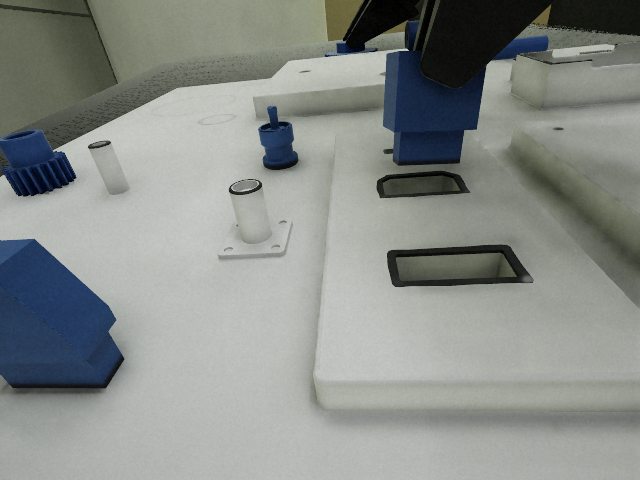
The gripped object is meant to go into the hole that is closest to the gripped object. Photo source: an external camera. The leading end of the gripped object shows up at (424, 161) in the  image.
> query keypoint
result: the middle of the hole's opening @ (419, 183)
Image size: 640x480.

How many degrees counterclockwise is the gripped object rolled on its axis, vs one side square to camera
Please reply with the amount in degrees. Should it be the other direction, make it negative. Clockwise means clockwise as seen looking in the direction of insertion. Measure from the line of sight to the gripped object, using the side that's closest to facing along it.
20.3
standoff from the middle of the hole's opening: 5.0 mm

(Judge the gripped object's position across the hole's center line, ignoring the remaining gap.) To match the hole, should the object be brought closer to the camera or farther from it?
Closer

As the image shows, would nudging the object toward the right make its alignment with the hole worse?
Yes

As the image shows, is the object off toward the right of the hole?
Yes
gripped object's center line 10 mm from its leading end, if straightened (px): (426, 124)

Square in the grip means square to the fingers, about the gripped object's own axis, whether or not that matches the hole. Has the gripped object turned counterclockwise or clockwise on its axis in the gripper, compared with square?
counterclockwise
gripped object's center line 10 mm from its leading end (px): (427, 123)
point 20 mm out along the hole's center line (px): (423, 108)

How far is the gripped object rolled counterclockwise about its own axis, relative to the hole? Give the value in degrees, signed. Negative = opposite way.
8.8

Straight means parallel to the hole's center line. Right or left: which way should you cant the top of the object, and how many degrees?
Left, 2.5 degrees

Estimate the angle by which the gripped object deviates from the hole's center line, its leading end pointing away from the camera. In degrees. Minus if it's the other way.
-9.0

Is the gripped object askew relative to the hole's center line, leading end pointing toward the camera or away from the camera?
toward
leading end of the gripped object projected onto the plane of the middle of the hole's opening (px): (423, 178)
